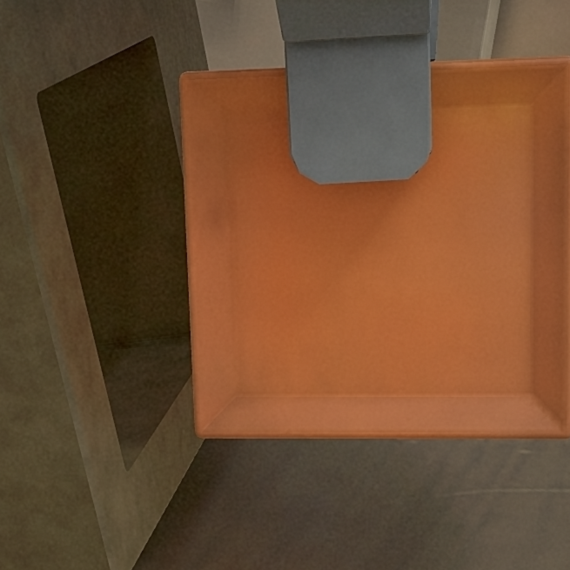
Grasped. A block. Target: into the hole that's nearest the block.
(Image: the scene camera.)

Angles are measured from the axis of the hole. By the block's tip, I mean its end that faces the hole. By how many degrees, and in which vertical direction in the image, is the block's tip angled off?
6° up
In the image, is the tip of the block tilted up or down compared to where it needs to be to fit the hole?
up
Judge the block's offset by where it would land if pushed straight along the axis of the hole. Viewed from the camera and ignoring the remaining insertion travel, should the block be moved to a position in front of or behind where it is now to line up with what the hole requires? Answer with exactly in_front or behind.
in_front
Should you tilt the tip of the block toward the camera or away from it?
away
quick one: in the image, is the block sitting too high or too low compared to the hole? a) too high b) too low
b
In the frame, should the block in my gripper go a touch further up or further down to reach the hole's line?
up
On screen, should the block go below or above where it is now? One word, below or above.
above
